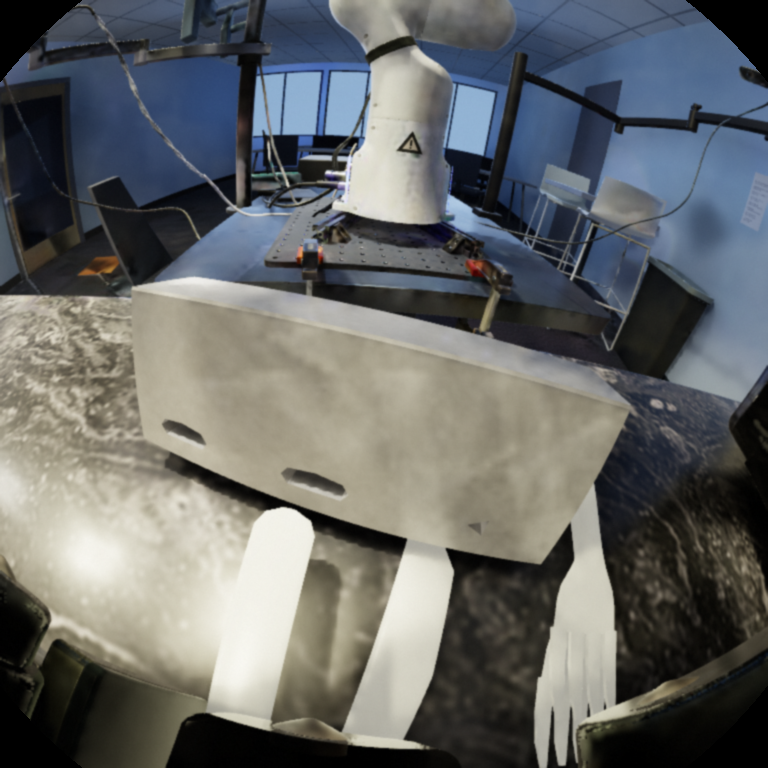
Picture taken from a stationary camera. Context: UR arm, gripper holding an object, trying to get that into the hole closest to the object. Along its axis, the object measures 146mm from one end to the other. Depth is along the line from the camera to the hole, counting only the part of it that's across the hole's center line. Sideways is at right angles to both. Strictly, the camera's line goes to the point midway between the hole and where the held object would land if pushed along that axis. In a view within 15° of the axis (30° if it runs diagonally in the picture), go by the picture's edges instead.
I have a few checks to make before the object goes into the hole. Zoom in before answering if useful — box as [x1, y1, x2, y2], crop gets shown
[50, 380, 380, 710]
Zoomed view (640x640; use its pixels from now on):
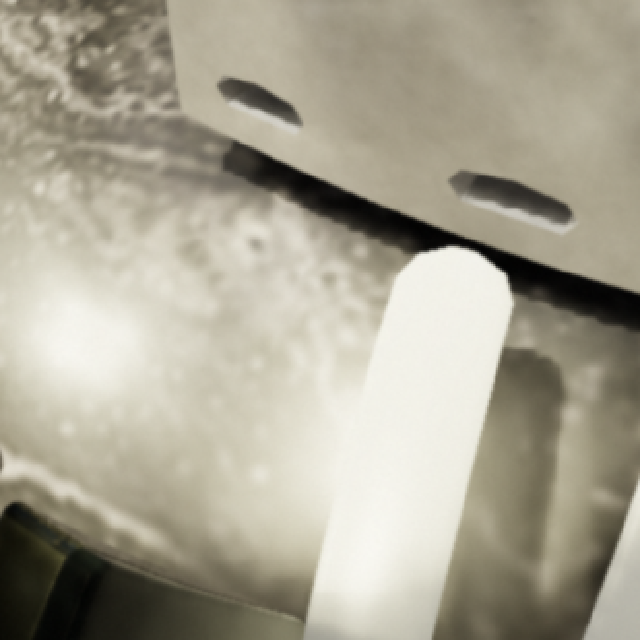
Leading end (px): [462, 251]
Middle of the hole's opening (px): [511, 199]
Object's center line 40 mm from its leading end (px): [379, 614]
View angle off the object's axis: 59°
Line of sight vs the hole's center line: 44°
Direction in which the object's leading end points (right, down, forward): [0.04, -0.58, 0.82]
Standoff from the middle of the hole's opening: 10.7 mm
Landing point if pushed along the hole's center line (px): [498, 196]
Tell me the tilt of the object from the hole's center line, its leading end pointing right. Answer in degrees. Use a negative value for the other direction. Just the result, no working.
-15
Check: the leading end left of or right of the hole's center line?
Left
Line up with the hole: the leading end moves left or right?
Right
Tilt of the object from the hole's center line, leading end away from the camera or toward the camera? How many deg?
Toward, 9°
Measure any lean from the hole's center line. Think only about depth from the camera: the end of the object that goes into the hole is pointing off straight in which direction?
Toward the camera
